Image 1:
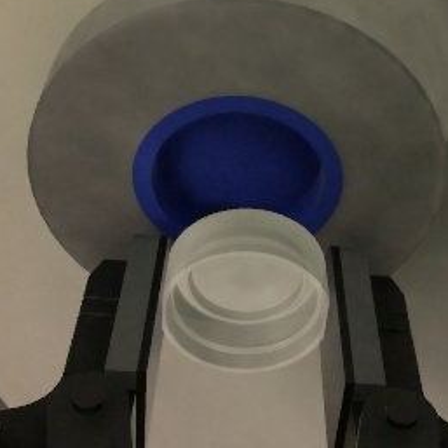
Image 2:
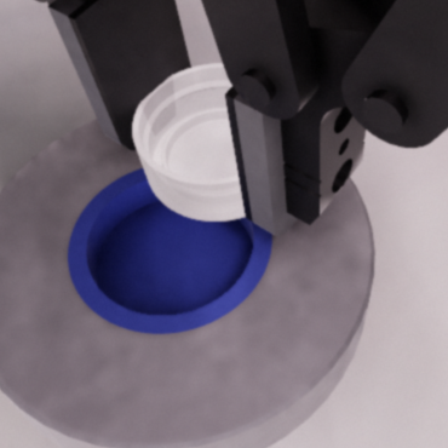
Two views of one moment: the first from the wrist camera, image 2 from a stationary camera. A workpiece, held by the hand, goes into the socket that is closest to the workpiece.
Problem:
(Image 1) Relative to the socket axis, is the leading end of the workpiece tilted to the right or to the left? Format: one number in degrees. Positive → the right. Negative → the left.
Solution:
-1

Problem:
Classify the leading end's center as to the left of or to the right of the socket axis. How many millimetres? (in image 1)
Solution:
2.6 mm right

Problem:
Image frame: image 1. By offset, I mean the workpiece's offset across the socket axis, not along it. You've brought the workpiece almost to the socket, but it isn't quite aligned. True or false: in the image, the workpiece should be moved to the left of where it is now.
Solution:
True

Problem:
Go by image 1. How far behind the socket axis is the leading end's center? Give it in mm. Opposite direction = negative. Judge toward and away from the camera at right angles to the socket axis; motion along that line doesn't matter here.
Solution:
20.2

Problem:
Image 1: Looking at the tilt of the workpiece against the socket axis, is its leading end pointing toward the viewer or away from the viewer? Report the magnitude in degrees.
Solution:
1° away
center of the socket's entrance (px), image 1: [237, 182]
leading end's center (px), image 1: [246, 267]
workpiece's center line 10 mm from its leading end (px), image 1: [245, 303]
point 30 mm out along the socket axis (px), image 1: [230, 300]
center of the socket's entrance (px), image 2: [170, 239]
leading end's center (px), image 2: [221, 161]
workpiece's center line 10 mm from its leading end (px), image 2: [216, 129]
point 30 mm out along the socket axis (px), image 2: [144, 133]
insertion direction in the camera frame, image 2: [0.04, 0.63, 0.78]
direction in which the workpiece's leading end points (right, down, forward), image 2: [0.07, 0.62, 0.78]
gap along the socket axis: 2.0 mm
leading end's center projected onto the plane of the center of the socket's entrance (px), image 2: [222, 167]
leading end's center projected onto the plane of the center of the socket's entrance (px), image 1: [246, 260]
